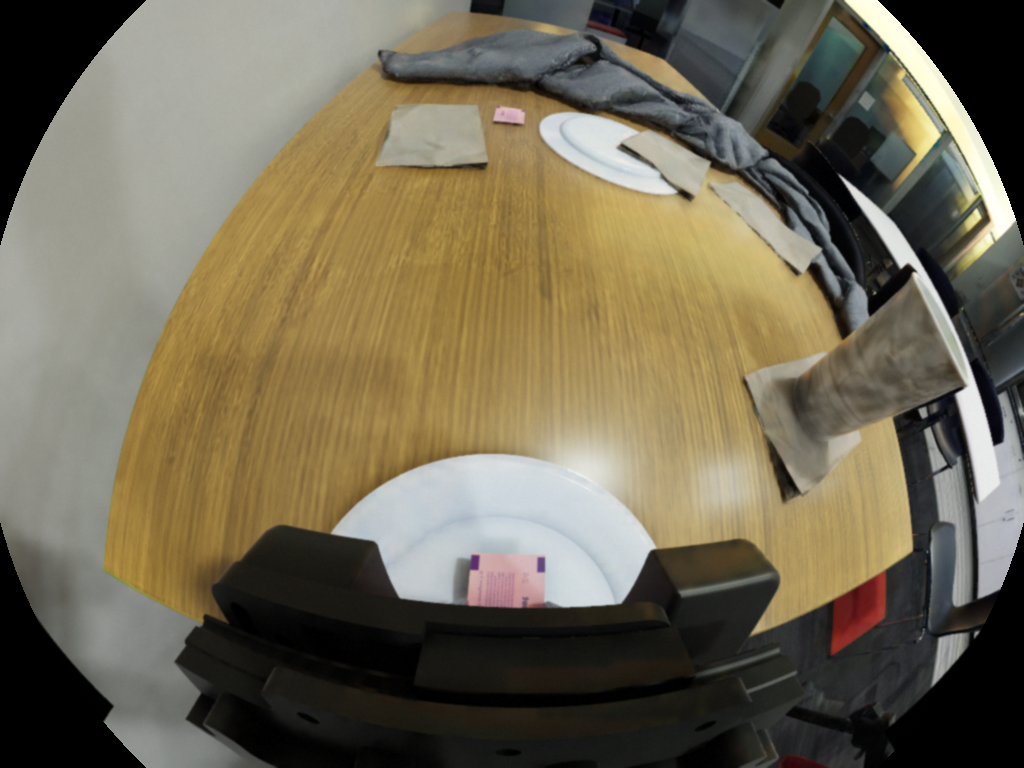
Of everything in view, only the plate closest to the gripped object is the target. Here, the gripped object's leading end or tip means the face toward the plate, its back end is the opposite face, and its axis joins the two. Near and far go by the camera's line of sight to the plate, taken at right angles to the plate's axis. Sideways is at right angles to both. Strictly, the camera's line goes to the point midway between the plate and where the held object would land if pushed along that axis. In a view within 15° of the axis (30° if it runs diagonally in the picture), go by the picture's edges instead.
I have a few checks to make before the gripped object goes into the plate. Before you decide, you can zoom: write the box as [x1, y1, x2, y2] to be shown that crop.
[140, 188, 720, 768]
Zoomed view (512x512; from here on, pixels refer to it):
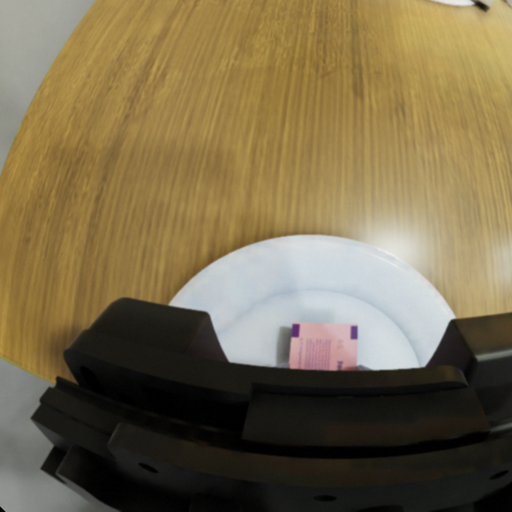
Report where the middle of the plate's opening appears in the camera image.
(318, 403)
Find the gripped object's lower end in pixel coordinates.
(322, 380)
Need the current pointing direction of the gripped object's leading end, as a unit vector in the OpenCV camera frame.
[-0.02, 0.42, 0.91]
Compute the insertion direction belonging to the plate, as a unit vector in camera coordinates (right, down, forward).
[-0.18, 0.42, 0.89]
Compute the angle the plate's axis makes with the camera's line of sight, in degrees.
17.9°
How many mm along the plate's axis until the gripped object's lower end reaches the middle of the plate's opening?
7.8 mm
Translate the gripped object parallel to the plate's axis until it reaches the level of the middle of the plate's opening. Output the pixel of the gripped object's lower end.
(320, 377)
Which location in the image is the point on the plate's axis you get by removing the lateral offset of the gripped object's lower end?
(320, 407)
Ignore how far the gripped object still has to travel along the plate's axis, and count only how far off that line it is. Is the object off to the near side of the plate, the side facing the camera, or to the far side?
near
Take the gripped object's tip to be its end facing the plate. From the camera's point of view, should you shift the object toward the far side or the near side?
The far side
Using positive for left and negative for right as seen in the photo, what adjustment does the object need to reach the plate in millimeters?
+8.7 mm
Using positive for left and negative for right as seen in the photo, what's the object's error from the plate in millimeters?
-8.7 mm
